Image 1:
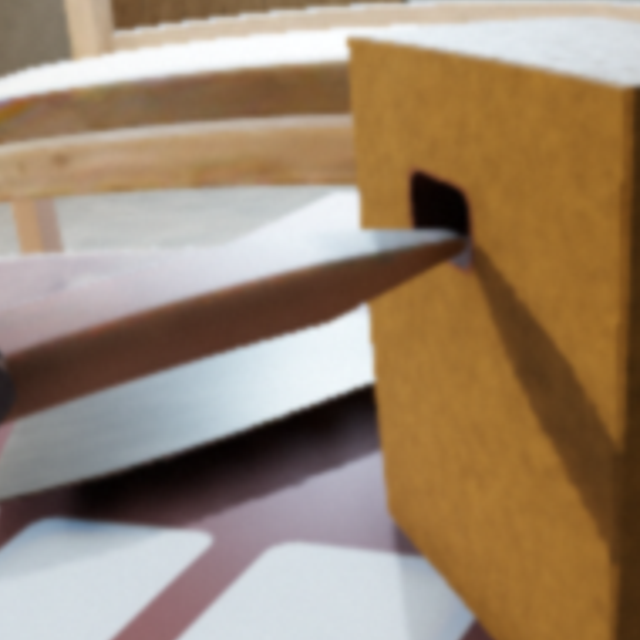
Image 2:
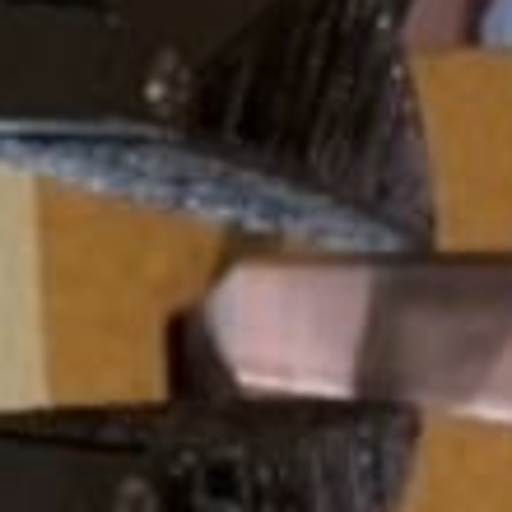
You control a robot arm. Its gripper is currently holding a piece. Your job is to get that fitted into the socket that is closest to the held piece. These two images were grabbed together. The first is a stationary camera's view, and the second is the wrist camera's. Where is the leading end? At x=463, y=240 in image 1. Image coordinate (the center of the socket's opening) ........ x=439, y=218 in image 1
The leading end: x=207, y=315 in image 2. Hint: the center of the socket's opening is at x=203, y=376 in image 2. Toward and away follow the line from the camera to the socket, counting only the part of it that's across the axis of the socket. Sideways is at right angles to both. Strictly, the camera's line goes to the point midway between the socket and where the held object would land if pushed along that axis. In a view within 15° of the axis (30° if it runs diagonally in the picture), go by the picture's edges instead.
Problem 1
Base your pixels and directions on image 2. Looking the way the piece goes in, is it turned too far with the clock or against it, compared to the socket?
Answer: With it

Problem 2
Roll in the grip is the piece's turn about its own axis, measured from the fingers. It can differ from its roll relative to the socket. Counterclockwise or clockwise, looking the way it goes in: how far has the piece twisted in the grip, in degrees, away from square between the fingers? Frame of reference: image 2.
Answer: counterclockwise, 4 degrees

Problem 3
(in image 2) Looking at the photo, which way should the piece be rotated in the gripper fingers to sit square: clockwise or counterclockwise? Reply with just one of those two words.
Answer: clockwise

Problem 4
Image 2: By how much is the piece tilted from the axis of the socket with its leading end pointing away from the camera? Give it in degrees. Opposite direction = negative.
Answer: +2

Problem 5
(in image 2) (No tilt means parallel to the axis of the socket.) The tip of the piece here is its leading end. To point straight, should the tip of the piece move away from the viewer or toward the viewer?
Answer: toward

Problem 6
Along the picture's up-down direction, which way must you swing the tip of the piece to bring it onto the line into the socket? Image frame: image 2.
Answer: Upward

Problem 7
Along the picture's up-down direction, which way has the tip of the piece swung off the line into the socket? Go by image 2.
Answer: Downward
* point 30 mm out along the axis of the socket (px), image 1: x=223, y=262
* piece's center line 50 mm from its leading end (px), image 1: x=78, y=339
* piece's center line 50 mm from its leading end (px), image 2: x=344, y=323
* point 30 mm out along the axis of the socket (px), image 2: x=280, y=408
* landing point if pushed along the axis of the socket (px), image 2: x=206, y=314
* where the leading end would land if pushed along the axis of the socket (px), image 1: x=467, y=239
